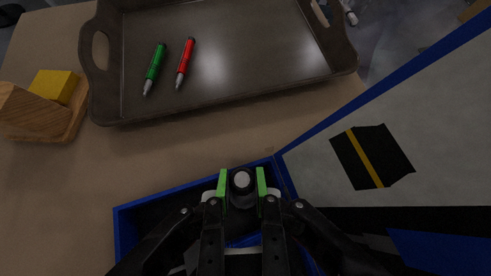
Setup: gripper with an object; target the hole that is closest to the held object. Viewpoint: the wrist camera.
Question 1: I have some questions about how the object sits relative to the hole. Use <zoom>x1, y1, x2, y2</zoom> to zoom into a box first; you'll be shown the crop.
<zoom>180, 130, 280, 230</zoom>
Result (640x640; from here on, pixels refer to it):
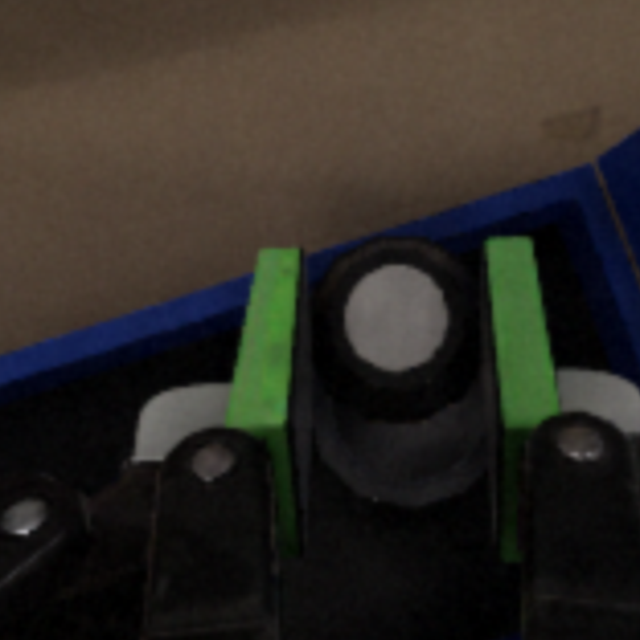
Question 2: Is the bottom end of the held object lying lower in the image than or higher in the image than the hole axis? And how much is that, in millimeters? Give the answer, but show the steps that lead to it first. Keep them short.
Leading end at [399, 336], hole at [409, 396]
Gap along the axis ≈ 26.1 mm
Pushed straight in, it lands at [402, 343]
Its miss has a component of 53.0 px toward the top of the picture
Scale that way ≈ 5.47 px/mm
Offset = 53.0 / 5.47 = 9.7 mm
Final answer: 9.7 mm higher
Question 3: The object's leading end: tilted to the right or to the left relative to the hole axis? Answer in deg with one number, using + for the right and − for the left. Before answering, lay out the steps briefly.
Leading end at [399, 336]
20 mm back along its center line: [397, 321]
If it were straight, that would be at [396, 330]
The difference has a component of 0.8 px to the right
At about 6.72 px/mm, that's 0.8 / 6.72 = 0.1 mm
Its back end leans asin(0.1 / 20) = 0° that way
Final answer: 0
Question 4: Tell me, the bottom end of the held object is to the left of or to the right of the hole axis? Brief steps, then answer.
Leading end at [399, 336], hole at [409, 396]
Gap along the axis ≈ 26.1 mm
Pushed straight in, it lands at [402, 343]
Its miss has a component of 7.1 px to the left
Scale that way ≈ 5.25 px/mm
Offset = 7.1 / 5.25 = 1.4 mm
Final answer: left
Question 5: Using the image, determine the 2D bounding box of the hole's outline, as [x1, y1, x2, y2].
[326, 310, 492, 485]
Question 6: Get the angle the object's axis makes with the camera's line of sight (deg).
6
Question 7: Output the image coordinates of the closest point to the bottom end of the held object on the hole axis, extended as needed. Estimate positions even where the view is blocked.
[407, 397]
